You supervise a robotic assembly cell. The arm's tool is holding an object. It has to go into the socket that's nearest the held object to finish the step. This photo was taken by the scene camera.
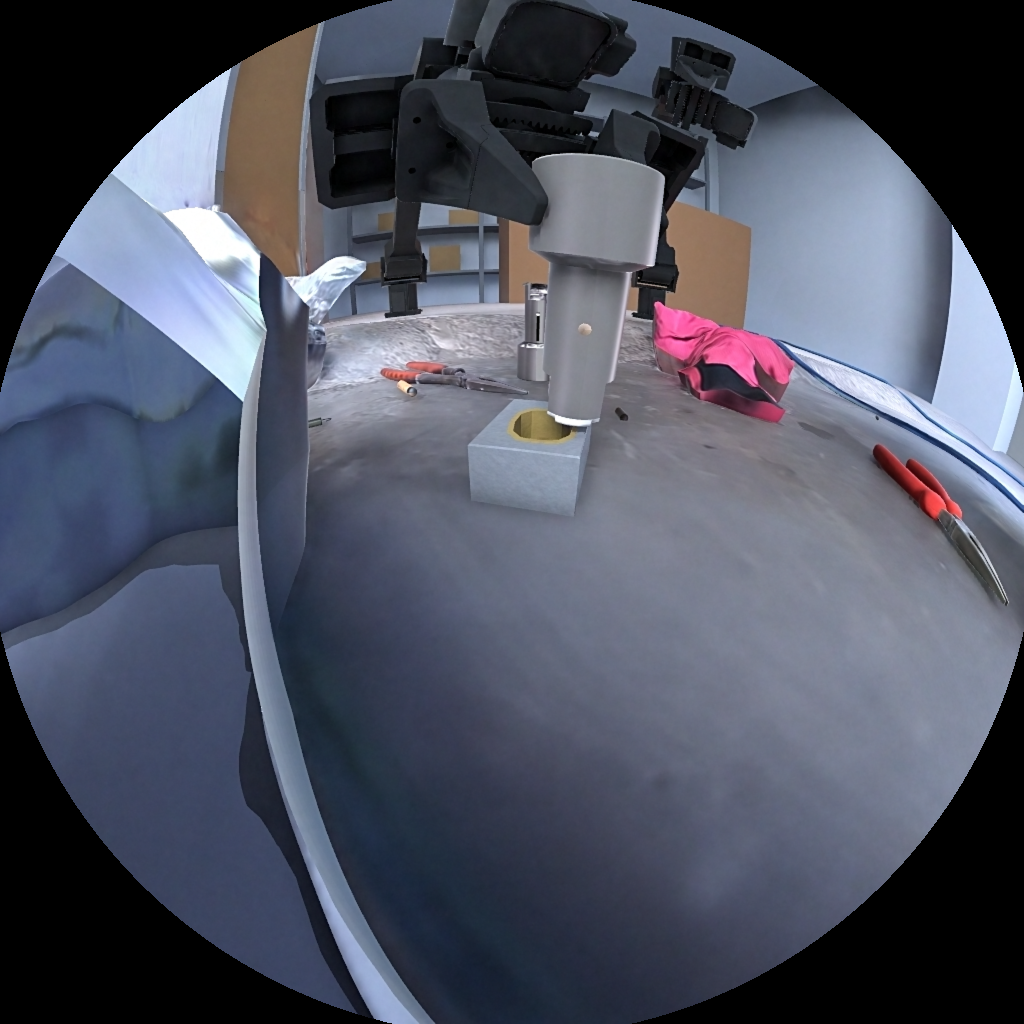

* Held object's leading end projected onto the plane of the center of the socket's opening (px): [572, 420]
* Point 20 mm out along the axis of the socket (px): [545, 374]
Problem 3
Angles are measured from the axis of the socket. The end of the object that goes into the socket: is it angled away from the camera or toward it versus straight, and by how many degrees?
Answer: Away from the camera, 10°
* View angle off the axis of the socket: 71 degrees
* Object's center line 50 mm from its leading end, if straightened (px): [580, 285]
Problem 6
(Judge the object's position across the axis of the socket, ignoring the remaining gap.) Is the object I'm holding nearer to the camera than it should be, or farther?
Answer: It's farther than it should be.
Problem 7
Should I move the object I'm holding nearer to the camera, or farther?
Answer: I should move it nearer.
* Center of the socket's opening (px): [543, 423]
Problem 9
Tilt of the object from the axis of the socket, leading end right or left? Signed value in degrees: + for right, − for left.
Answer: -3
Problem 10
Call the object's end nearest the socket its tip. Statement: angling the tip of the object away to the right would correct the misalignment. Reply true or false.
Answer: true
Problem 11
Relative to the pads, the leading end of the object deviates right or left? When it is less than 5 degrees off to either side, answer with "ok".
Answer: ok
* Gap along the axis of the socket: 5.3 mm
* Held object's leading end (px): [573, 408]
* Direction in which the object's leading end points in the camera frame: [-0.03, 0.72, 0.69]
